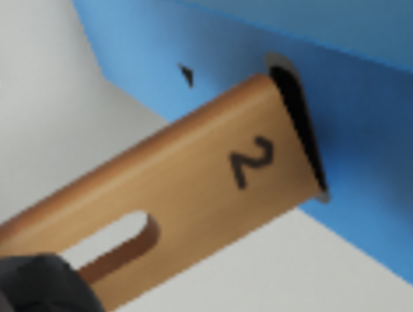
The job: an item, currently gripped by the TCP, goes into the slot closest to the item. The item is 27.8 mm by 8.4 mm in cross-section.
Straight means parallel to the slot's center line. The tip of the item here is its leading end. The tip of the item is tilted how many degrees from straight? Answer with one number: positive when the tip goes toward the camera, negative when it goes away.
+4.9°
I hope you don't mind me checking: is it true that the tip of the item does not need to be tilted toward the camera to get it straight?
Yes
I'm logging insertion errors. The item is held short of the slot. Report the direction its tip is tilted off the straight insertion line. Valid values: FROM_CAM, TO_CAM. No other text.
TO_CAM
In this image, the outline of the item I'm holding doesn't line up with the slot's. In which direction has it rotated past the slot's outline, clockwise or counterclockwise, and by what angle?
Counterclockwise, 8.0°.
